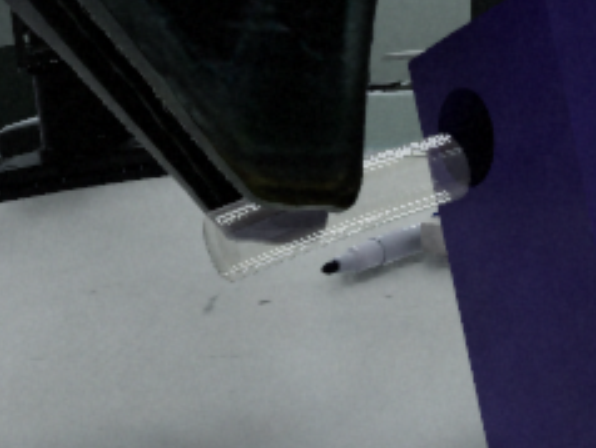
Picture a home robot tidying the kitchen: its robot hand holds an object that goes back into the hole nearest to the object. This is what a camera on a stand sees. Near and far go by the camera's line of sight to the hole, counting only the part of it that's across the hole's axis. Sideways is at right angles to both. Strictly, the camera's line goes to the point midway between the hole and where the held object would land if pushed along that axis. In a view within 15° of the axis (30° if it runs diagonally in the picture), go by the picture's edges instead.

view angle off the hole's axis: 58°
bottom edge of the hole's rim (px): [470, 187]
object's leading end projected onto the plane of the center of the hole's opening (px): [459, 165]
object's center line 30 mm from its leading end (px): [253, 234]
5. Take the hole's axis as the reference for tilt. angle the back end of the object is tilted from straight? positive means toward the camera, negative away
+3°
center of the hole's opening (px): [464, 137]
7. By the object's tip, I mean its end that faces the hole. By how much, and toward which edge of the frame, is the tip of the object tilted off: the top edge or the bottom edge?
8° toward the top edge
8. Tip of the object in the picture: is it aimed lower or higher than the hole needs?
higher
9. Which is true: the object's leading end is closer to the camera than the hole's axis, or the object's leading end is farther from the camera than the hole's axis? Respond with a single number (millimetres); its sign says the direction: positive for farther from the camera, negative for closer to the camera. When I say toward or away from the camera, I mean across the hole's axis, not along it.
2.2
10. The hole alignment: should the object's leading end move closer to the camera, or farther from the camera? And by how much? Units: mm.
closer, 2.2 mm
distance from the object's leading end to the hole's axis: 4.5 mm
